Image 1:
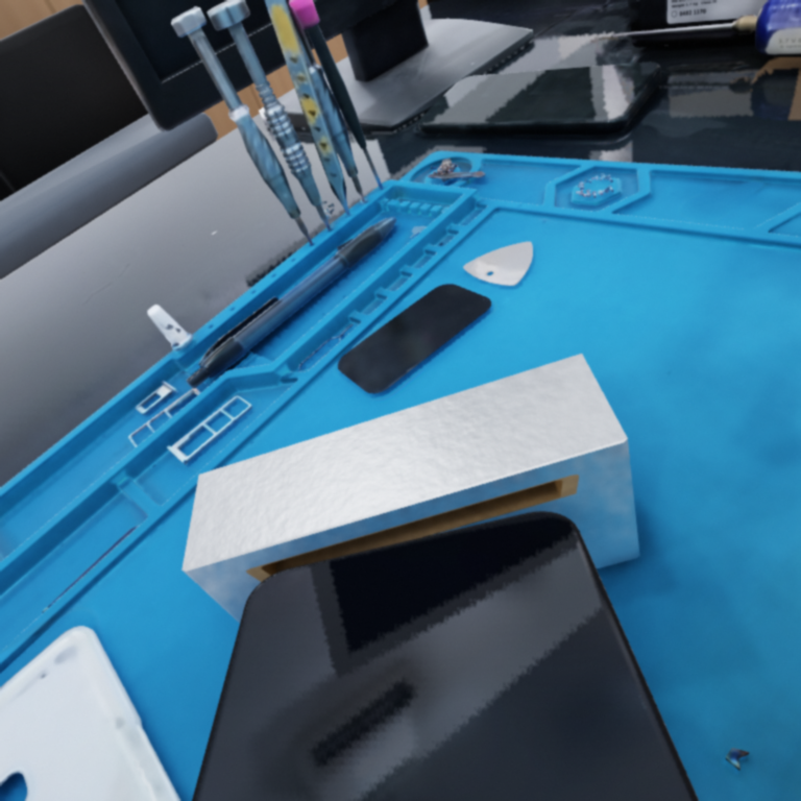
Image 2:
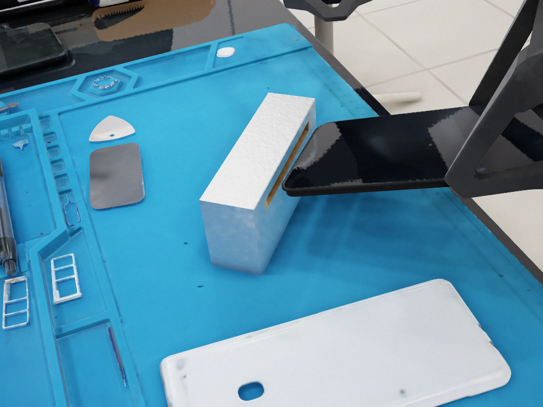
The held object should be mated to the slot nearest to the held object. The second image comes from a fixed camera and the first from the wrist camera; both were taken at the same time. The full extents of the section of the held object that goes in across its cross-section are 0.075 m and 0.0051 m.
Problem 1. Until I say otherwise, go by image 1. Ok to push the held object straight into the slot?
Not yet. Tilt the held object's back end 4° right and 15° away from the camera, pivoting on its leading end. Roll it 4° counterclockwise, as seen from its back end. Shift the held object 3.7 mm away from the camera. Then slide it straight in.
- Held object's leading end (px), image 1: (410, 546)
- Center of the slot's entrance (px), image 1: (409, 532)
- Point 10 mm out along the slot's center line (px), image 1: (414, 567)
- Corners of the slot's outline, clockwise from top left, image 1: (262, 565), (562, 478), (566, 495), (274, 579)
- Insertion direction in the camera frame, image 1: [-0.11, -0.66, 0.74]
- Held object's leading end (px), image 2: (300, 158)
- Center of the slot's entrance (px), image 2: (289, 161)
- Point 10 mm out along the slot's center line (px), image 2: (305, 164)
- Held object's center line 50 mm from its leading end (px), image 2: (381, 151)
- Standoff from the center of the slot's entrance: 6.7 mm
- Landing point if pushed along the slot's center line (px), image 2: (289, 156)
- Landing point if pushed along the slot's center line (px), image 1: (406, 523)
